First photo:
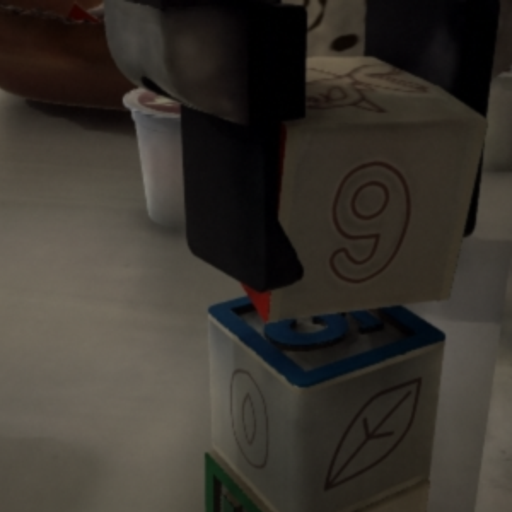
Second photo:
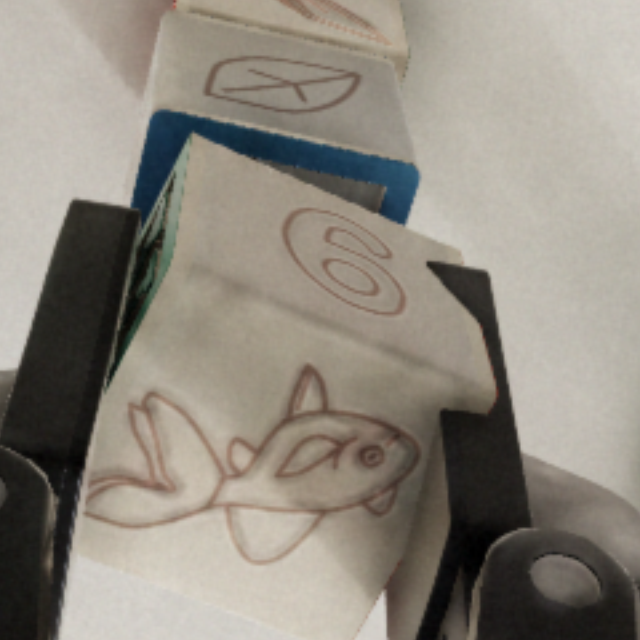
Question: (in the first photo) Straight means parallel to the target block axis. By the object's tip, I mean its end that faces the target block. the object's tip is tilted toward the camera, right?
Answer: no

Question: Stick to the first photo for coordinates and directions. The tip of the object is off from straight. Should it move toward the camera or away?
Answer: toward

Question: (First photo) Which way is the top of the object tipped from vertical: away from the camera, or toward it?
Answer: toward

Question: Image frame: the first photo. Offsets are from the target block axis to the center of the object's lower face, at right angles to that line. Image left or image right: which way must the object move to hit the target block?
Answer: Image right

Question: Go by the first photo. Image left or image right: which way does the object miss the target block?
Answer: Image left

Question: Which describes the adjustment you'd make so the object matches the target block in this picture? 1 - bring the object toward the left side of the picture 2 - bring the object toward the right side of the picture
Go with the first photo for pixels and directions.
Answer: 2

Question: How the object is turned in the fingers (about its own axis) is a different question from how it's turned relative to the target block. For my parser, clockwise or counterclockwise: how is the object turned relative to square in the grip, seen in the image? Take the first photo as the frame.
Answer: clockwise

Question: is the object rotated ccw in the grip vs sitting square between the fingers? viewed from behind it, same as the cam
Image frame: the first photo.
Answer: no

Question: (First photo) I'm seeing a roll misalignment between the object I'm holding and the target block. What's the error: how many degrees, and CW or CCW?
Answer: 12° CW

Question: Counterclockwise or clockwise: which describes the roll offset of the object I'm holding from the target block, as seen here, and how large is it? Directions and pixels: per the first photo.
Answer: Clockwise, 12°.

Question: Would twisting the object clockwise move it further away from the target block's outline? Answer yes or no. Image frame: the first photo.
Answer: Yes

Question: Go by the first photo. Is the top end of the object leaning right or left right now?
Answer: Right

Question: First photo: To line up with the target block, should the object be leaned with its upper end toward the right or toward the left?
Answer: Its upper end should be leaned toward the left.
